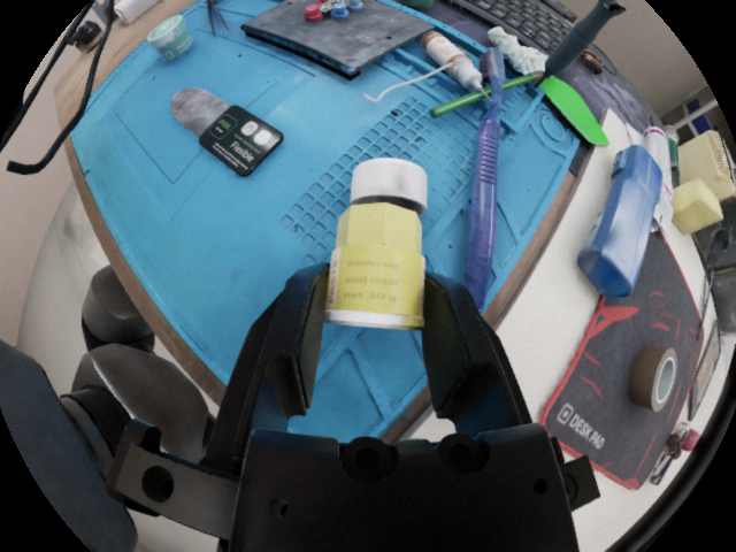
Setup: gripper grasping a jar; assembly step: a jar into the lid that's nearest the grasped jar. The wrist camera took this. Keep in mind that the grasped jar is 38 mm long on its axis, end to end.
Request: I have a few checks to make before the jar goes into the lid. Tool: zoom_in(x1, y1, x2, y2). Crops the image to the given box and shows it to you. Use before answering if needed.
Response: zoom_in(200, 60, 520, 380)
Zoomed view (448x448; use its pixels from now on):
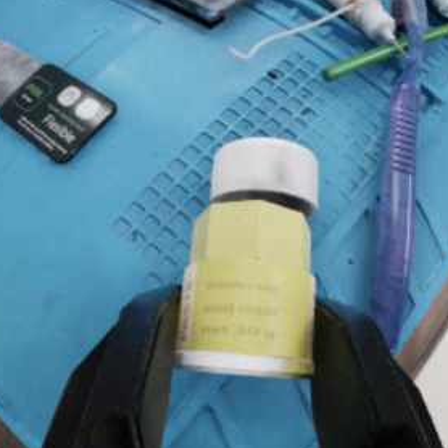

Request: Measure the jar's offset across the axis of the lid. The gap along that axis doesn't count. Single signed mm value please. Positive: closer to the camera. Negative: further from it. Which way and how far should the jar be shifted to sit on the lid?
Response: -20

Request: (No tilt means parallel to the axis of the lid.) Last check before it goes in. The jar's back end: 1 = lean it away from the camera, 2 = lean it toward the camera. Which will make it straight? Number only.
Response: 1

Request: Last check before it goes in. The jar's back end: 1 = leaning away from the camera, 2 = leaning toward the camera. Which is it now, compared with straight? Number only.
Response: 2

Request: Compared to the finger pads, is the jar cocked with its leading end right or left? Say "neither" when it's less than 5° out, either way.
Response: neither

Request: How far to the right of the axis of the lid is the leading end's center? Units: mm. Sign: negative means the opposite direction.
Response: -3

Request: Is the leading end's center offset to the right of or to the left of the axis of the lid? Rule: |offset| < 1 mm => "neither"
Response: left

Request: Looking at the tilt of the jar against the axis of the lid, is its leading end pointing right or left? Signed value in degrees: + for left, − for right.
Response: 0

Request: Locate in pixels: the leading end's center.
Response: (253, 225)

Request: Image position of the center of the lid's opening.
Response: (263, 209)

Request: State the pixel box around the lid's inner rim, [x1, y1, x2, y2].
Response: [213, 190, 313, 224]

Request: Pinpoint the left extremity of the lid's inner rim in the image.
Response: (213, 206)

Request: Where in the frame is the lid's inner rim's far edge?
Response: (262, 223)

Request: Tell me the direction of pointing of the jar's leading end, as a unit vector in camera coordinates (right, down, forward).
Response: [0.08, -0.98, 0.19]

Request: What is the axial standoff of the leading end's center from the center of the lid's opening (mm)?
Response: 12

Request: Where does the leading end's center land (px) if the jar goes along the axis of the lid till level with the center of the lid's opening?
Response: (255, 184)

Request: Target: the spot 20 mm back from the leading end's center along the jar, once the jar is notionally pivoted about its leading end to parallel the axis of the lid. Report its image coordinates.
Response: (247, 302)
